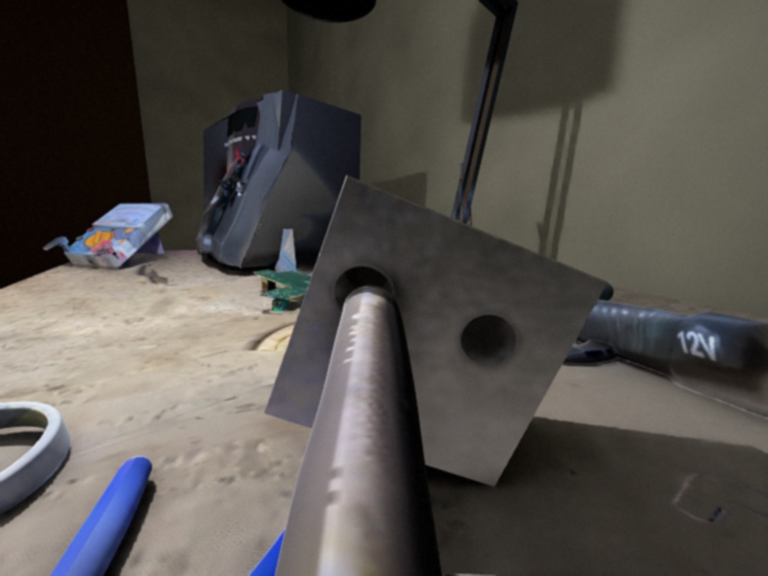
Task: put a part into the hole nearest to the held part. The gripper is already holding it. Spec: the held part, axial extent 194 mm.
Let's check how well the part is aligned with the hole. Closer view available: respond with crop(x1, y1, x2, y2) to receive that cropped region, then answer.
crop(170, 220, 440, 490)
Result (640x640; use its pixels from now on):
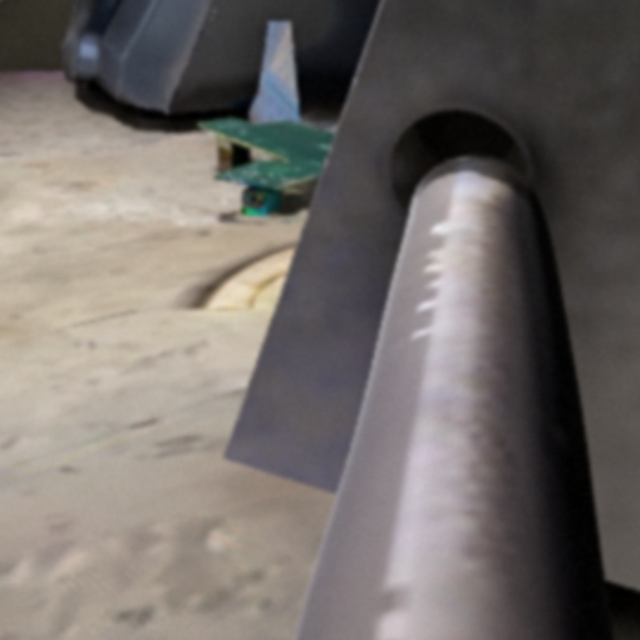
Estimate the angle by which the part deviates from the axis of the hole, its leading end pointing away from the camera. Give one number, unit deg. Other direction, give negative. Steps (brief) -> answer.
If it were straight, the part would be seen about 17° from end-on
It's seen about 21° from end-on
Its rear end leans 21 - 17 = 4° further from the camera, so its leading end points nearer to the camera
Answer: -4
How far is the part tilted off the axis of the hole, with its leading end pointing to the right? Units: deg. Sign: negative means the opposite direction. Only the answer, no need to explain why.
-1
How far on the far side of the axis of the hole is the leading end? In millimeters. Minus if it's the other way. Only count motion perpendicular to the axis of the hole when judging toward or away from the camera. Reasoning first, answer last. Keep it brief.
Leading end at (477, 215), hole at (458, 176)
Gap along the axis ≈ 1.0 mm
Pushed straight in, it lands at (477, 212)
Its miss has a component of 34.8 px further from the camera
Scale that way ≈ 6.88 px/mm
Offset = 34.8 / 6.88 = 5.1 mm
Answer: 5.1
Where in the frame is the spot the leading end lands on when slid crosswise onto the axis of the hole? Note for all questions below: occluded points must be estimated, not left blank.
(458, 178)
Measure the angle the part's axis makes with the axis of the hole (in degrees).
4
